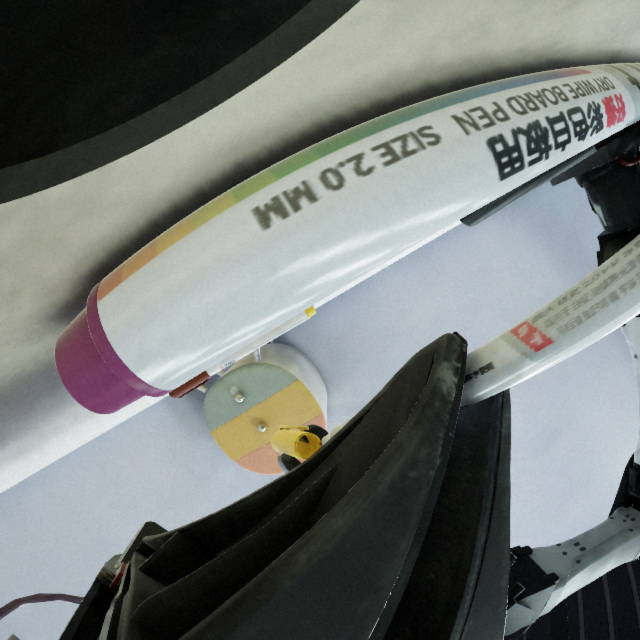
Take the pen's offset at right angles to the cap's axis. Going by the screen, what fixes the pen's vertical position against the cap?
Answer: Bring it lower
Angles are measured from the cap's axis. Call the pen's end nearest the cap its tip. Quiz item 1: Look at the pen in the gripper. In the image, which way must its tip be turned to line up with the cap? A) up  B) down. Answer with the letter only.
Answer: A
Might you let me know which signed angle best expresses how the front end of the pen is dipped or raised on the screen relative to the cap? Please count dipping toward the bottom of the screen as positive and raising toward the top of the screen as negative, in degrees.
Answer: +15°
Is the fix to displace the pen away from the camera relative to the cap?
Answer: No
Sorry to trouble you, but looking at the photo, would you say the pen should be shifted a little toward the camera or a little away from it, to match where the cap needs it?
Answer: toward
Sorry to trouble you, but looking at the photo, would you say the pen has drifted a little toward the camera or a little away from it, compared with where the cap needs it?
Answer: away
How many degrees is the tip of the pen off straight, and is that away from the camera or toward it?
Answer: 7°, toward the camera
